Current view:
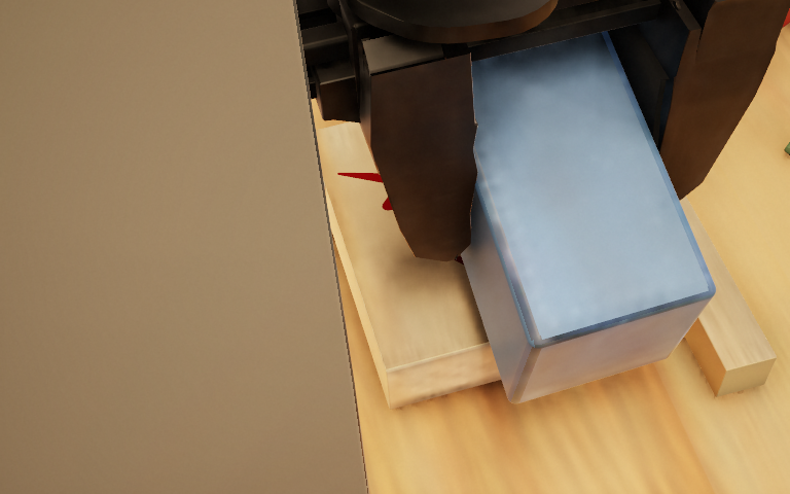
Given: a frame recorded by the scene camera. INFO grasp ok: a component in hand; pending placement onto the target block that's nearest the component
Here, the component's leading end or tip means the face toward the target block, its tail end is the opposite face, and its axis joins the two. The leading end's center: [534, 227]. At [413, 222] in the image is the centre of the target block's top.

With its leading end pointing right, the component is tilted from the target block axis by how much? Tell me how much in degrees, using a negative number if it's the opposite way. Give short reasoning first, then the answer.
Leading end at [534, 227]
20 mm back along its center line: [553, 179]
If it were straight, that would be at [542, 154]
The difference has a component of 11.1 px right
At about 6.17 px/mm, that's 11.1 / 6.17 = 1.8 mm
Its tail end leans asin(1.8 / 20) = 5° that way, so its leading end points left
So: -5
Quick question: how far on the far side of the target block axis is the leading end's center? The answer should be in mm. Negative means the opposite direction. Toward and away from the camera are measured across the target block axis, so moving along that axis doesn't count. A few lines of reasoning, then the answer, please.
Leading end at [534, 227], target block at [413, 222]
Gap along the axis ≈ 10.9 mm
Pushed straight on, it lands at [530, 262]
Its miss has a component of 35.9 px toward the camera
Scale that way ≈ 4.25 px/mm
Offset = 35.9 / 4.25 = 8.4 mm
So: -8.4
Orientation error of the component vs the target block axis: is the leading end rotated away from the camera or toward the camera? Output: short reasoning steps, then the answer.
Leading end at [534, 227]
20 mm back along its center line: [553, 179]
If it were straight, that would be at [542, 154]
The difference has a component of 21.8 px toward the camera
At about 4.71 px/mm, that's 21.8 / 4.71 = 4.6 mm
Its tail end leans asin(4.6 / 20) = 13° that way, so its leading end points away from the camera
So: away
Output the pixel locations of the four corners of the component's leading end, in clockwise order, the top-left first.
[407, 105], [556, 69], [672, 360], [508, 407]
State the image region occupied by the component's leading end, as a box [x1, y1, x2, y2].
[407, 69, 672, 407]
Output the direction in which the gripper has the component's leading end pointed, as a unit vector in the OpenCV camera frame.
[-0.04, 0.37, 0.93]
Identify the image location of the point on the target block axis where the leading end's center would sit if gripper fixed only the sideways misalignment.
[412, 187]
